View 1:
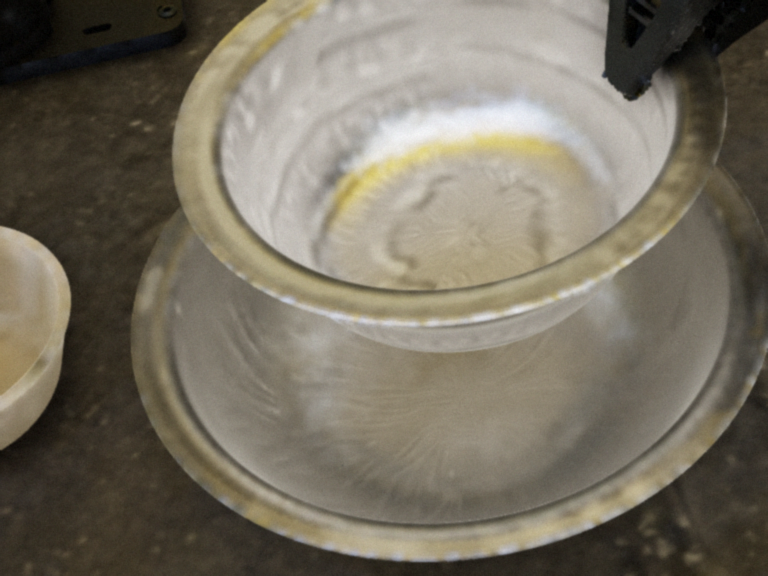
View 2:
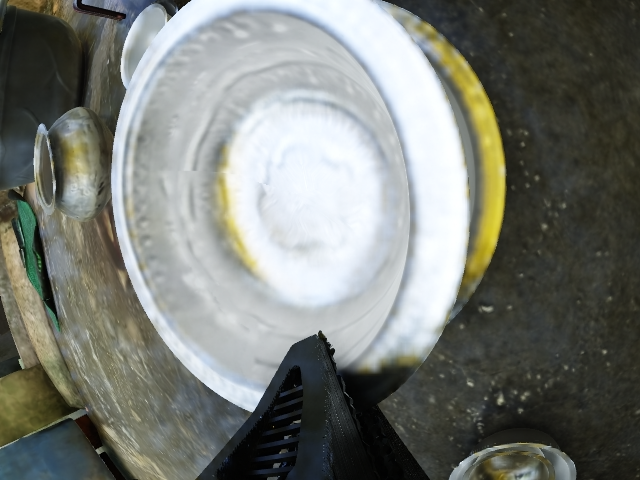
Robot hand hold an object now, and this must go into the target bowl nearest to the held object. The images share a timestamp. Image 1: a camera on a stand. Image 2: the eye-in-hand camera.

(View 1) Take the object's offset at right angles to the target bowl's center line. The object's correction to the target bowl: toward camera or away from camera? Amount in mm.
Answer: Toward camera, 11.2 mm.
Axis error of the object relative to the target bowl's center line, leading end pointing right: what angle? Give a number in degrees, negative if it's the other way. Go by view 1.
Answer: 0
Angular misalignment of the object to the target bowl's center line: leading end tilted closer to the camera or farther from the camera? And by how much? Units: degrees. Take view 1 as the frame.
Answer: 1° farther
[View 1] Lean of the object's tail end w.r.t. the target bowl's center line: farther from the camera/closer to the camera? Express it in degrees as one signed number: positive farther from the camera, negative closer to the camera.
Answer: -1
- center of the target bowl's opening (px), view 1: x=442, y=280
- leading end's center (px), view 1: x=464, y=237
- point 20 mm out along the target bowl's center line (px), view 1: x=435, y=241
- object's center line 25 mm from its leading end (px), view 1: x=456, y=188
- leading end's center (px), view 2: x=304, y=195
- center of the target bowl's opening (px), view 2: x=291, y=182
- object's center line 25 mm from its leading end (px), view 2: x=273, y=199
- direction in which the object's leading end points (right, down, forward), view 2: [0.51, -0.18, 0.84]
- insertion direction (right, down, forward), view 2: [0.49, -0.19, 0.85]
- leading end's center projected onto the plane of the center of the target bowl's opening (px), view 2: x=312, y=194
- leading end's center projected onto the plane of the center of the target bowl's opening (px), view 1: x=466, y=253
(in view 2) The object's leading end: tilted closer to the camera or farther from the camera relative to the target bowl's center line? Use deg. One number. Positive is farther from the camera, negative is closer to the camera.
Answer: -1
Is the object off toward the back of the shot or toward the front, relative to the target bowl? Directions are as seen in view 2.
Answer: Toward the front
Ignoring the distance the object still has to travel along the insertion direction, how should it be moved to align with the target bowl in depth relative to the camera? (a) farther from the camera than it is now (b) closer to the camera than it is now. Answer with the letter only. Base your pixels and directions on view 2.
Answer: a
